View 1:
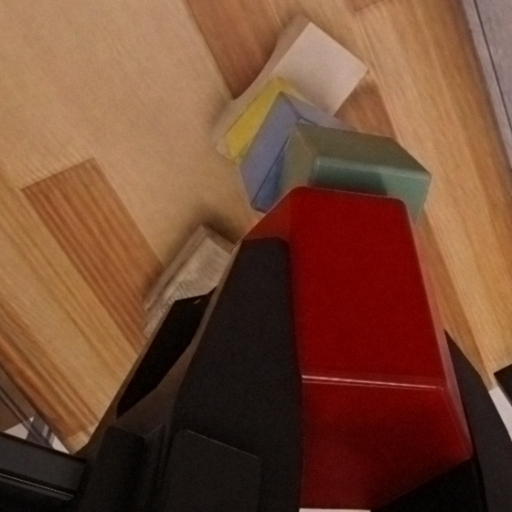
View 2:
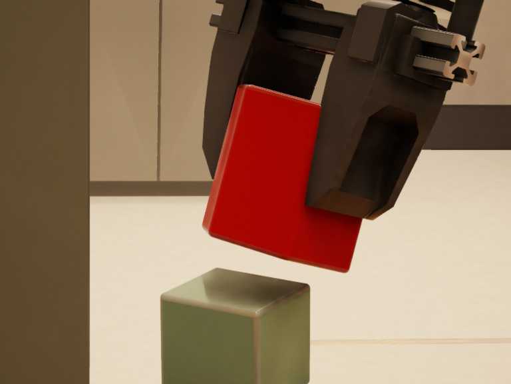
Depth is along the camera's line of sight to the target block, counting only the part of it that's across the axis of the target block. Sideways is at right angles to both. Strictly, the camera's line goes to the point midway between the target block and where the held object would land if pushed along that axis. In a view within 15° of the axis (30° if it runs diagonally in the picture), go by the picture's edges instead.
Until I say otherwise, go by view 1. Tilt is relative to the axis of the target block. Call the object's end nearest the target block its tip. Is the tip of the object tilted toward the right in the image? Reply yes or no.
yes
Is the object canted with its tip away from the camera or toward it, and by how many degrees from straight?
Tip toward the camera, 10°
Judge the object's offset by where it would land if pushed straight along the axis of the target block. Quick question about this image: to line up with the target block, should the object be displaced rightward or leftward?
It should be displaced rightward.
